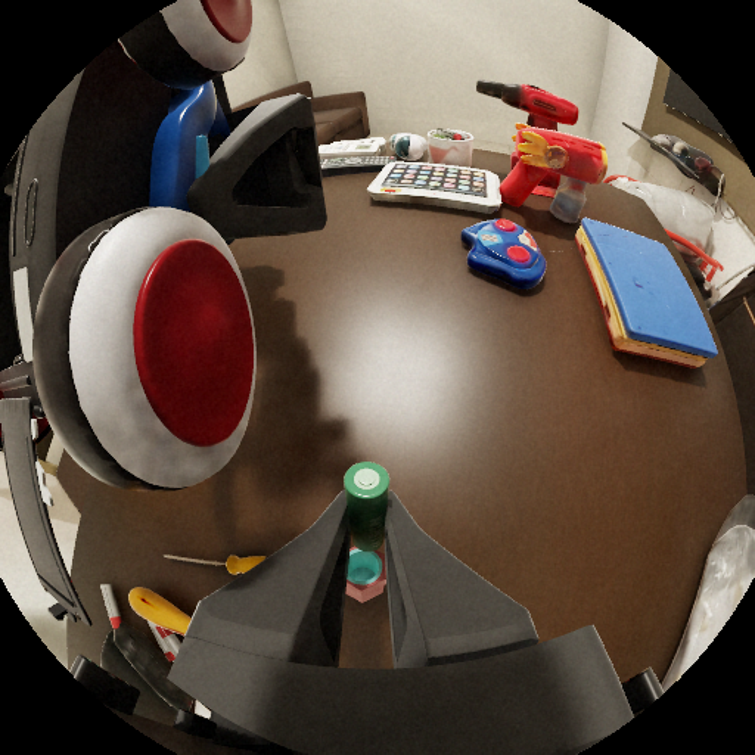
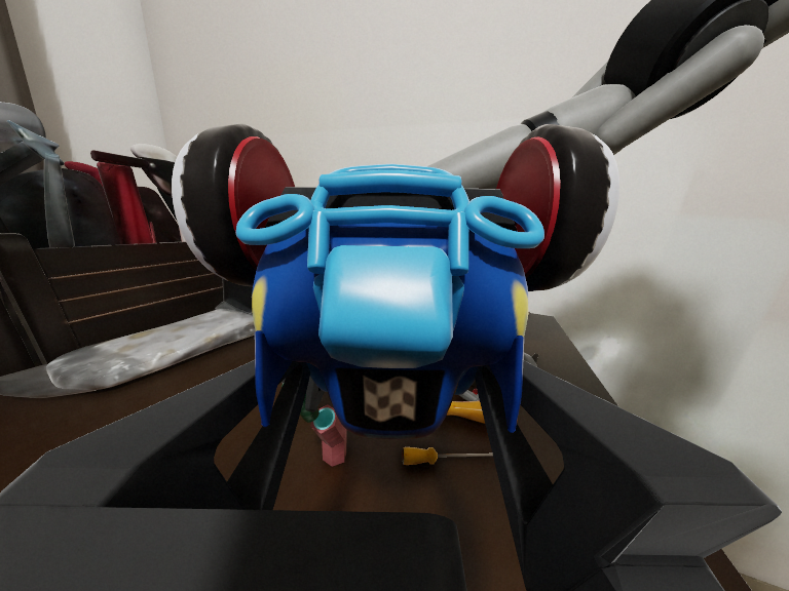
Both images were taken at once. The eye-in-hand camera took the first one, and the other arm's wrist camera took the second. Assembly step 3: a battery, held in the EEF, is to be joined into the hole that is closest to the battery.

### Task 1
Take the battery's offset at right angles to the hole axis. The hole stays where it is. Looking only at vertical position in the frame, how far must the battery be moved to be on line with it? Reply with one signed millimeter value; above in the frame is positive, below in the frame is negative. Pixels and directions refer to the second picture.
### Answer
+6.3 mm
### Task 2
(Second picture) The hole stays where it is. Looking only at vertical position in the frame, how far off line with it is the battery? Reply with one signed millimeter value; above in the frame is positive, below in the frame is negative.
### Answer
-6.3 mm
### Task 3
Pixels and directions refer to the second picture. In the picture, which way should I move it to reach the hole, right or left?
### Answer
right
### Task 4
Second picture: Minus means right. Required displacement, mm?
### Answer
-3.1 mm
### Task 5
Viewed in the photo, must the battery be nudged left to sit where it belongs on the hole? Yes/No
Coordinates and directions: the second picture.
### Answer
No
